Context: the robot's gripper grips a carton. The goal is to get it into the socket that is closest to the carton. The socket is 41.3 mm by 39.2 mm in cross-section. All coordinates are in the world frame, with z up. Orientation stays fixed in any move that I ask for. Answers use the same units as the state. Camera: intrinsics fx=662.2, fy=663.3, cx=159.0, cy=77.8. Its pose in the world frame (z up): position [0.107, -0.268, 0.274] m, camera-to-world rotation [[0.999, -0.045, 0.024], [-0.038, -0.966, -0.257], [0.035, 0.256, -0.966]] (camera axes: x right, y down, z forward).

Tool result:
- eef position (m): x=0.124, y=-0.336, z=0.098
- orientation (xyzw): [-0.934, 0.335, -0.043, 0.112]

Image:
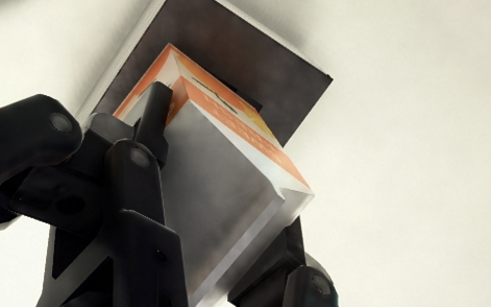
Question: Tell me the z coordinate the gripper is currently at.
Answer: 0.098 m

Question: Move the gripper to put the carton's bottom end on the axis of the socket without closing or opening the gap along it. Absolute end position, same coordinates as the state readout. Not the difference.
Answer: x=0.126, y=-0.339, z=0.098

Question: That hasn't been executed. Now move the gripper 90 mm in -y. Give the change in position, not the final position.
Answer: x=0.000, y=-0.090, z=0.000
